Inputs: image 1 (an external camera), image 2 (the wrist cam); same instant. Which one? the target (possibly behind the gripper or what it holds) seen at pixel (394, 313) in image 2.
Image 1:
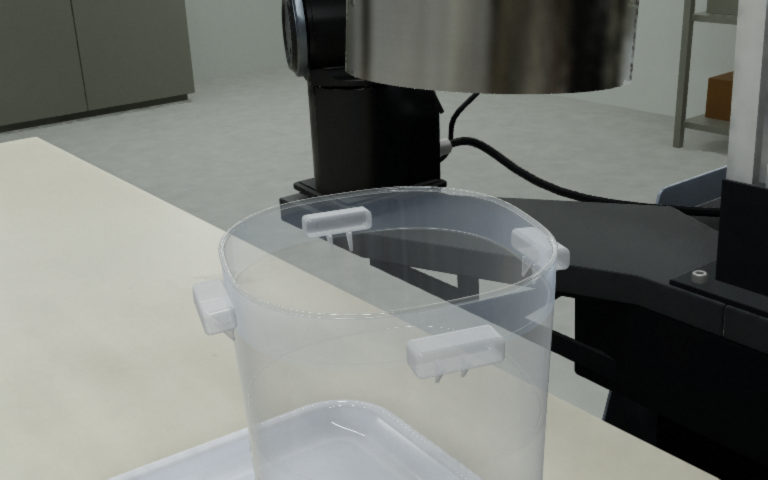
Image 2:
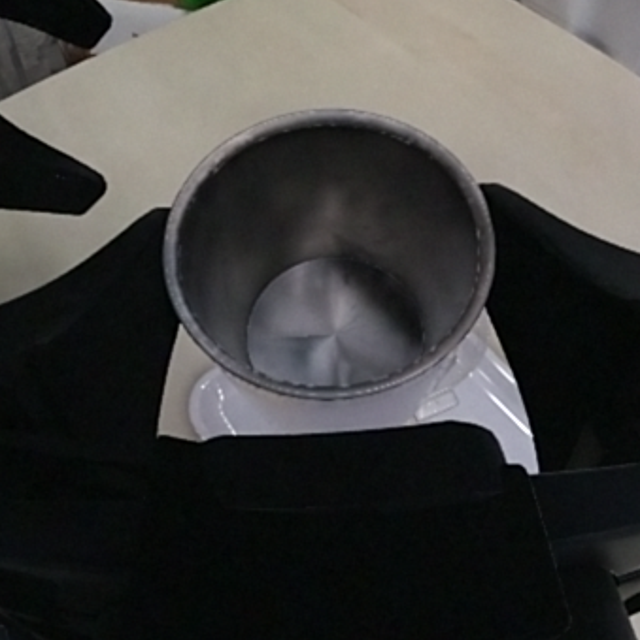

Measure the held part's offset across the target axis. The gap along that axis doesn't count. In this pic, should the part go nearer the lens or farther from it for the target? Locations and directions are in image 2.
Farther

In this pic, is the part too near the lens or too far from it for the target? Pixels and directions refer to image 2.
Too near

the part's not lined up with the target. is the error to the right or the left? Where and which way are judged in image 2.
to the left

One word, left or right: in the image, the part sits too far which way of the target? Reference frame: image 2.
left

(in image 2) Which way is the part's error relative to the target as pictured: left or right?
Left

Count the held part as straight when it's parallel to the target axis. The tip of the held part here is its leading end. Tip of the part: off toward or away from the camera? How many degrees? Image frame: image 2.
Away, 3°

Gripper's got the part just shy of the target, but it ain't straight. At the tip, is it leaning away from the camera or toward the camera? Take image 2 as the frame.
Away

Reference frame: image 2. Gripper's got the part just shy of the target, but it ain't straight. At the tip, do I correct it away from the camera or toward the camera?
Toward

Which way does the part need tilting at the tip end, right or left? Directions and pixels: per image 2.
Left

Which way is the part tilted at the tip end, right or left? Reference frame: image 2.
Right

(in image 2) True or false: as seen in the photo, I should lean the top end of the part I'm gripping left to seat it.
False
